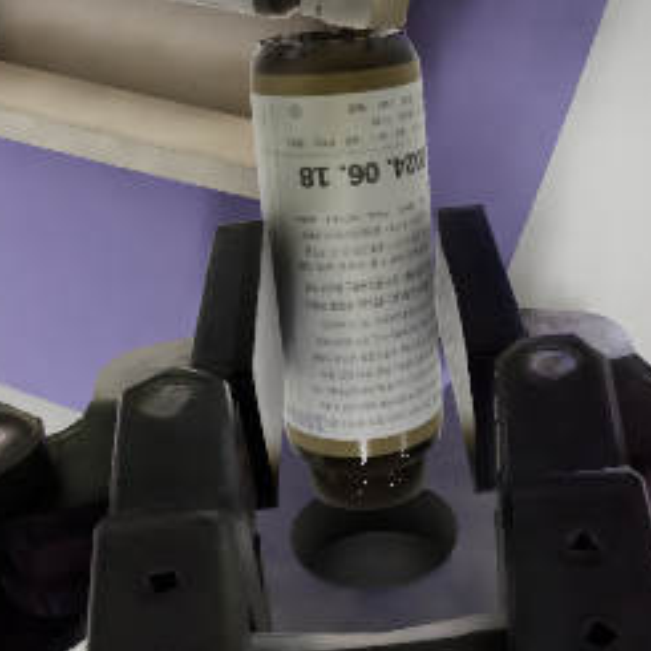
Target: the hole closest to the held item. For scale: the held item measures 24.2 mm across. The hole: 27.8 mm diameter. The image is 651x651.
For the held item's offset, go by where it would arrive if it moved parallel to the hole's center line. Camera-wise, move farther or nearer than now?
Farther
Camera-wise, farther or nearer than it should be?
Nearer
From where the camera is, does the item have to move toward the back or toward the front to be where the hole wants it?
back
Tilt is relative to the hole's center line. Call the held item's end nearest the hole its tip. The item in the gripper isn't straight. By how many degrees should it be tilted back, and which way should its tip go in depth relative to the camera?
9.5°, tip away from the camera
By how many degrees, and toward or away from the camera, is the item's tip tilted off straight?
9.5 degrees, toward the camera.
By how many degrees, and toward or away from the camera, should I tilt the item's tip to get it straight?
9.5 degrees, away from the camera.
